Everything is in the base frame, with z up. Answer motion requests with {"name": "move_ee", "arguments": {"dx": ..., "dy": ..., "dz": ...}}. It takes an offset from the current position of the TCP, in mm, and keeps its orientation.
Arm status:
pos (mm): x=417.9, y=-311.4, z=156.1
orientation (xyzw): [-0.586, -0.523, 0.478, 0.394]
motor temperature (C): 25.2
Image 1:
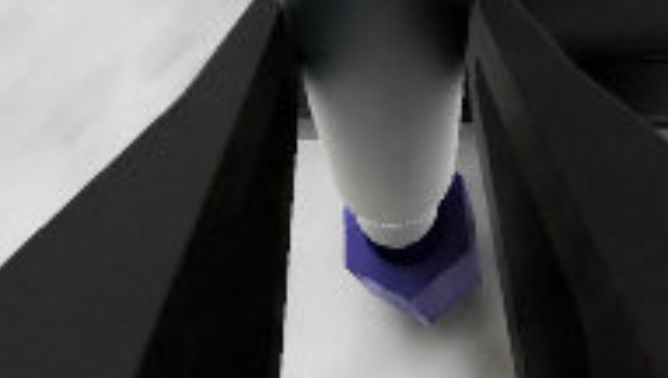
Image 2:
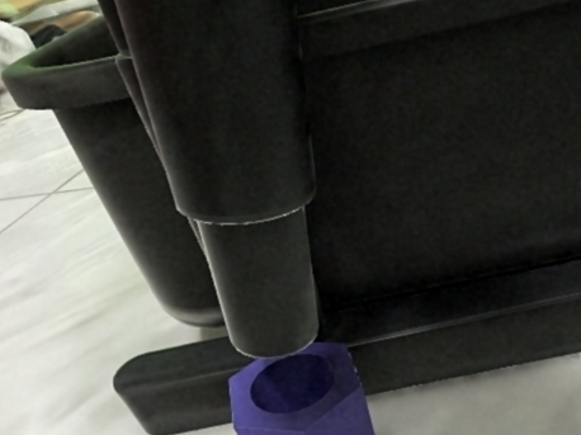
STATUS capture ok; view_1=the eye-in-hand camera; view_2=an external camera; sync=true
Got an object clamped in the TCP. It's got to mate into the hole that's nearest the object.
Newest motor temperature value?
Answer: 25.2 C
